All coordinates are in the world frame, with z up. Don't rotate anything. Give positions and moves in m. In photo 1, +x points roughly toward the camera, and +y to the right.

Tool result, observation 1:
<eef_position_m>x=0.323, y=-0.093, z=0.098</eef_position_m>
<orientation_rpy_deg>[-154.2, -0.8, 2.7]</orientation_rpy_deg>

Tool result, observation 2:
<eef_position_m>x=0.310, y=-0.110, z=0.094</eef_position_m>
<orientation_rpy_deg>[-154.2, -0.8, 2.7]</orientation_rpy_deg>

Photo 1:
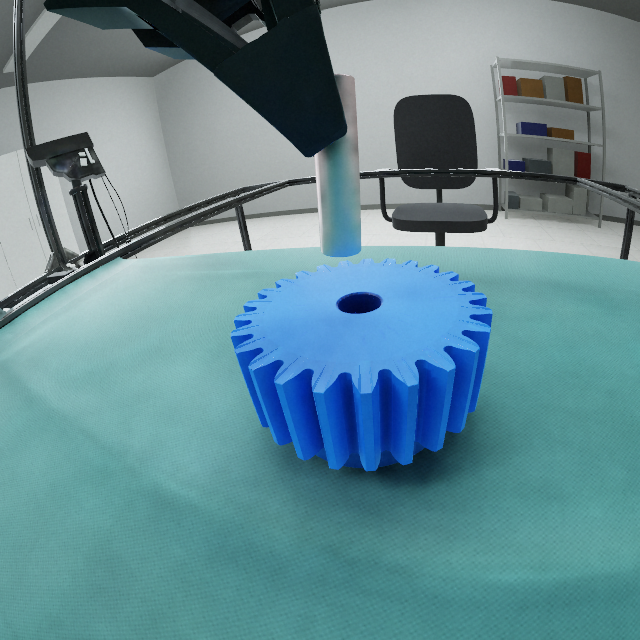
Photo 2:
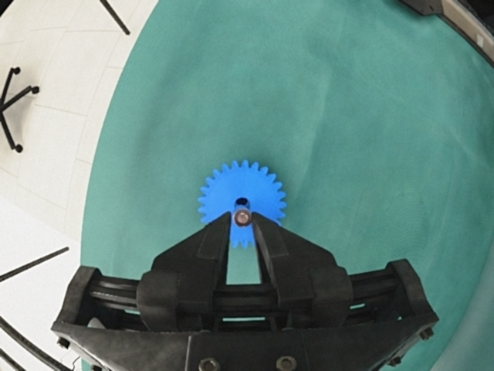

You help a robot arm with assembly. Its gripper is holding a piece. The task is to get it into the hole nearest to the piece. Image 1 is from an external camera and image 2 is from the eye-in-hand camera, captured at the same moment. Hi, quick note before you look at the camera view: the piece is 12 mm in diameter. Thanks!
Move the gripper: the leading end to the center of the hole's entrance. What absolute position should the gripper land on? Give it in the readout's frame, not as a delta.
x=0.312, y=-0.106, z=0.078
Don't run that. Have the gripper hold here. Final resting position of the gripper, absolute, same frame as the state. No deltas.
x=0.310, y=-0.110, z=0.094
